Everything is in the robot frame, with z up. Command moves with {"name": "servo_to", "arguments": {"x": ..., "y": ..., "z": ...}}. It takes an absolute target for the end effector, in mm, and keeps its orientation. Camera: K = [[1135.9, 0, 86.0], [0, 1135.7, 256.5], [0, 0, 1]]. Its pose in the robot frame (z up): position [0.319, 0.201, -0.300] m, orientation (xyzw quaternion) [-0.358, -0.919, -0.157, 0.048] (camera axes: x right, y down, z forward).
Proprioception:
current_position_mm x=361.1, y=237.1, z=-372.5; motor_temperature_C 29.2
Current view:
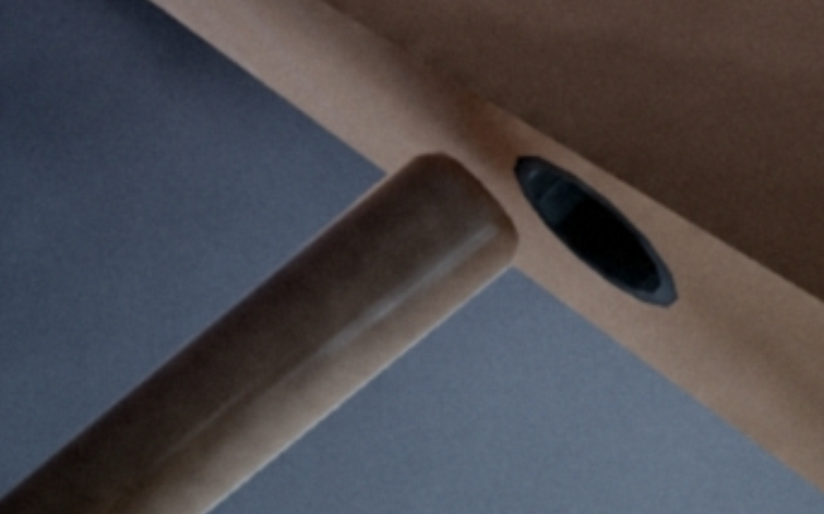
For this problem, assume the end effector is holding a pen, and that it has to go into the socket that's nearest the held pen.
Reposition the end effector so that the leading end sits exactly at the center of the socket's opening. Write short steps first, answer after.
Now at x=361.1, y=237.1, z=-372.5
Move by x=-3.2, y=4.8, z=4.4
x: 361.1 - 3.2 = 357.9
y: 237.1 + 4.8 = 241.9
z: -372.5 + 4.4 = -368.1
Answer: {"name": "servo_to", "arguments": {"x": 357.9, "y": 241.9, "z": -368.1}}

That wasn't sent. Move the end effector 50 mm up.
{"name": "servo_to", "arguments": {"x": 361.1, "y": 237.1, "z": -322.5}}
